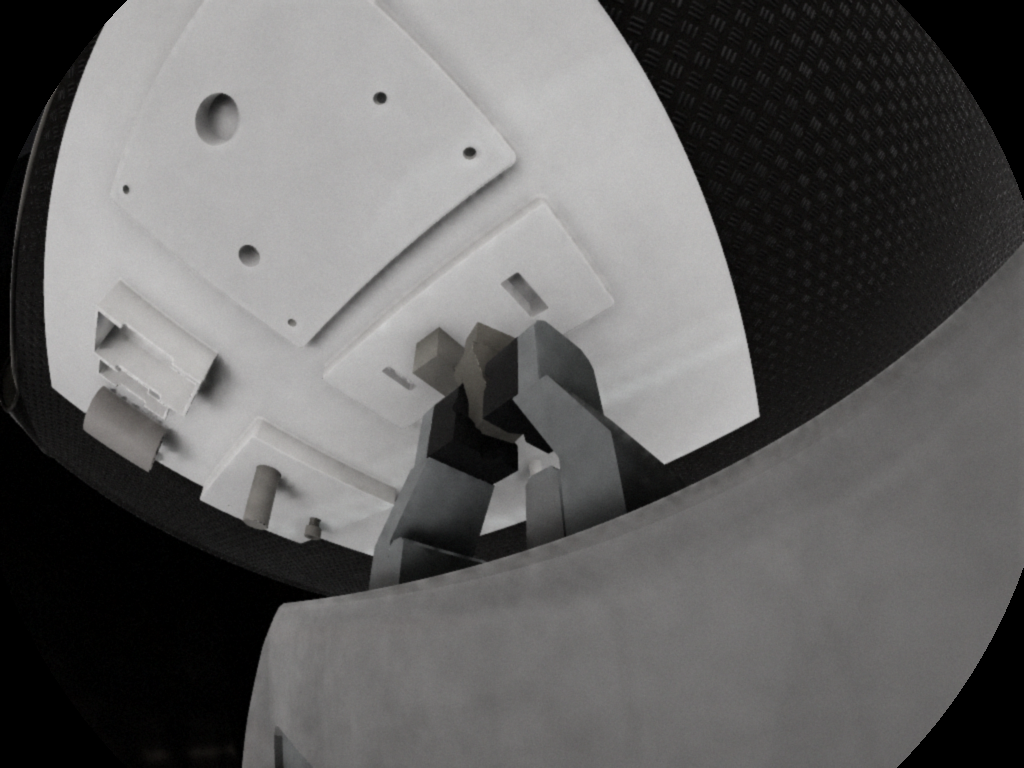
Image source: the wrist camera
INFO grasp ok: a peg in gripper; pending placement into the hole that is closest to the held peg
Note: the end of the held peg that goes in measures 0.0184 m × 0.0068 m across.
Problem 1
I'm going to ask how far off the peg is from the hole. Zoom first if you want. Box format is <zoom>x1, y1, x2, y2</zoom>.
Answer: <zoom>360, 150, 630, 420</zoom>
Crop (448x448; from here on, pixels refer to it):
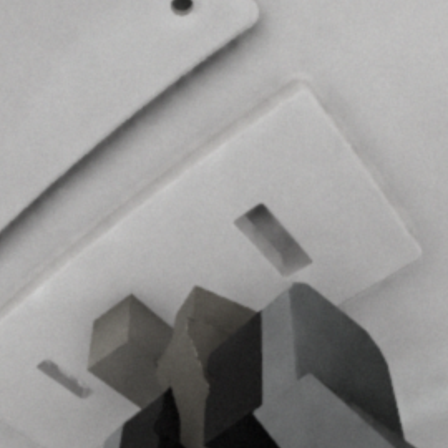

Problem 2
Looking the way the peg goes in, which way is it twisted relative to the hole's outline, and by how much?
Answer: Counterclockwise, 24°

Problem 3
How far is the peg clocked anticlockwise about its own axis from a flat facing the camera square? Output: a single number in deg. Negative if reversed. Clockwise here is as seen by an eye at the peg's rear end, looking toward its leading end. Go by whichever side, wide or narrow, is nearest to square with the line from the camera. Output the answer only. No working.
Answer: -30

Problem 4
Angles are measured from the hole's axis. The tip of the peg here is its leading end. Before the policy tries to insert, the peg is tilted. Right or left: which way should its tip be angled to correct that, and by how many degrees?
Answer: Left, 4 degrees

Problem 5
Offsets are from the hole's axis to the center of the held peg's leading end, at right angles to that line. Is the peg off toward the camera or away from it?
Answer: toward

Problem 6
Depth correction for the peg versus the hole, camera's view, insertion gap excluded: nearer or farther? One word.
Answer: farther

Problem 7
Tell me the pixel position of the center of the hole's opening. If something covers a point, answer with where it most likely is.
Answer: [274, 243]

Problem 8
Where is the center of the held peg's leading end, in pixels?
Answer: [238, 323]

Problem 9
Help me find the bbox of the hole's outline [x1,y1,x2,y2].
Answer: [232, 202, 313, 280]

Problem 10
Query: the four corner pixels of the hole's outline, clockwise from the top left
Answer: [232, 222], [261, 202], [313, 262], [285, 280]

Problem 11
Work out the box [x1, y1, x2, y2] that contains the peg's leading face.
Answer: [175, 284, 301, 358]

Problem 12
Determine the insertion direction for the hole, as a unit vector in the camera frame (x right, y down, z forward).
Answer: [-0.09, -0.73, 0.68]

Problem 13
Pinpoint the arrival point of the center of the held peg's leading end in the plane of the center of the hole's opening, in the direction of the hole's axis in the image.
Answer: [224, 199]

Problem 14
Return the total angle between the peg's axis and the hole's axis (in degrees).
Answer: 4
